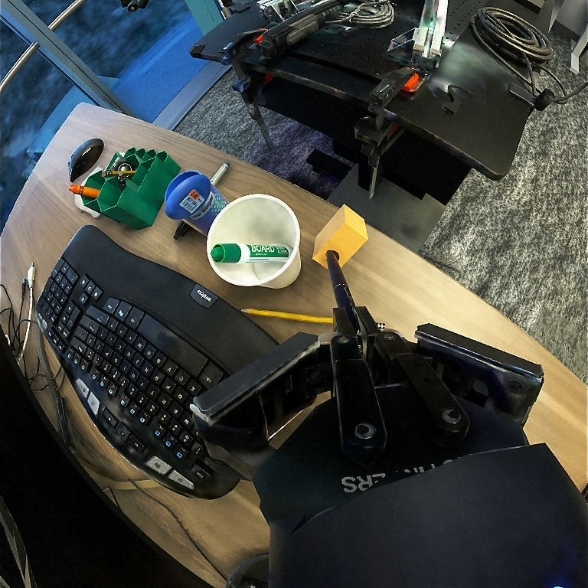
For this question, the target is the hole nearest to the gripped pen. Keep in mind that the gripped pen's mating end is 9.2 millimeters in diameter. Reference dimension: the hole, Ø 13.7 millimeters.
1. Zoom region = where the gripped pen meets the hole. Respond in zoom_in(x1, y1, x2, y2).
zoom_in(270, 190, 370, 290)
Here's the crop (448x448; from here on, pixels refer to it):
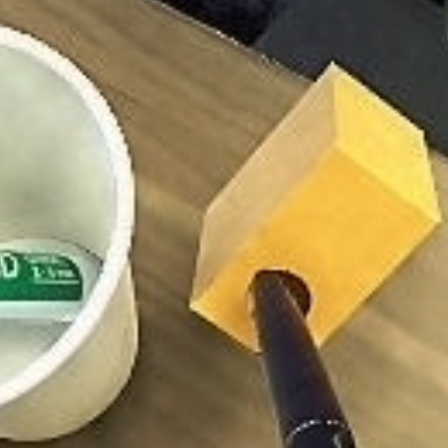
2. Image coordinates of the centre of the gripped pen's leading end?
x=265, y=280
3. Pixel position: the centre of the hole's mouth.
x=278, y=299
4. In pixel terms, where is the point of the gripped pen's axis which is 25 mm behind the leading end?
x=281, y=330
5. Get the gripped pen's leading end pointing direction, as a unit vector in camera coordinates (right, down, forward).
[-0.01, -0.49, 0.87]
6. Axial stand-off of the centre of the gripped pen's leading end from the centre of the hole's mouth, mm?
7.0 mm
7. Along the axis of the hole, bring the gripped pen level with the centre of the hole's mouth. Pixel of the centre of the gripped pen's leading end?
x=266, y=264
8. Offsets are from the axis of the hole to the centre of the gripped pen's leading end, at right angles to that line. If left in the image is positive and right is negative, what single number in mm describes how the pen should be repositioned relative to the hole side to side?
-2.8 mm
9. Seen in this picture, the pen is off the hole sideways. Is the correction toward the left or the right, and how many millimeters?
Toward the right, 2.8 mm
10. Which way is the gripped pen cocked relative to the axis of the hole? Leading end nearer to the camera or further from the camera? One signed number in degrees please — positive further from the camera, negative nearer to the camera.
7.3
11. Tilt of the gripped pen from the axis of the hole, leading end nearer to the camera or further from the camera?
Further
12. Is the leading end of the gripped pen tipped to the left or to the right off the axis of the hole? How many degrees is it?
8.2° left
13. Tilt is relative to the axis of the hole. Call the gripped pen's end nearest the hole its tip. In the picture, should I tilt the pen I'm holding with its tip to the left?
No
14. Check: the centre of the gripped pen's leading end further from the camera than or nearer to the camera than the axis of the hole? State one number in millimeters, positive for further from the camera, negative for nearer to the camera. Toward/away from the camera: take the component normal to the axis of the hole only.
-8.1
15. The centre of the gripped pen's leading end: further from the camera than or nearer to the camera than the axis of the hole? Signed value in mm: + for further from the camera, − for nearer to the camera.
-8.1
